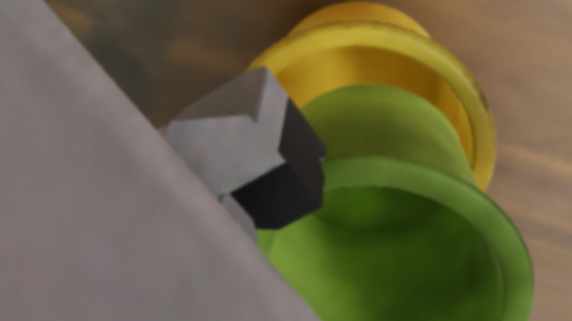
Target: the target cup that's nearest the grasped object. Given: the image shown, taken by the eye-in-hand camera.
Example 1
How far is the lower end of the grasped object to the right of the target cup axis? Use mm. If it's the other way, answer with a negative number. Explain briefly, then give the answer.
Leading end at (368, 163), target cup at (356, 155)
Gap along the axis ≈ 3.3 mm
Pushed straight in, it lands at (368, 155)
Its miss has a component of 11.7 px to the right
Scale that way ≈ 4.99 px/mm
Offset = 11.7 / 4.99 = 2.3 mm
Answer: 2.3

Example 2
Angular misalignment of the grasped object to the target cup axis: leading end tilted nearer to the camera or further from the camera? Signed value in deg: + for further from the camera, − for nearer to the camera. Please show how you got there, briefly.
If it were straight, the grasped object would be seen about 29° from end-on
It's seen about 33° from end-on
Its tail end leans 33 - 29 = 4° further from the camera, so its leading end points nearer to the camera
Answer: -4
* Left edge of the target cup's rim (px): (240, 154)
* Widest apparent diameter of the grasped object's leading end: 187 px
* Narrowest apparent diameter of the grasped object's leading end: 157 px
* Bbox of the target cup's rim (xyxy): [240, 46, 474, 253]
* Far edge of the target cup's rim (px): (356, 253)
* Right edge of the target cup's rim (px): (474, 156)
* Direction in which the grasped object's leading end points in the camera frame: [0.04, -0.43, 0.90]
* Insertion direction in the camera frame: [0.03, -0.36, 0.93]
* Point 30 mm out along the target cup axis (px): (355, 244)
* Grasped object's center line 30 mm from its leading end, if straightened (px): (369, 256)
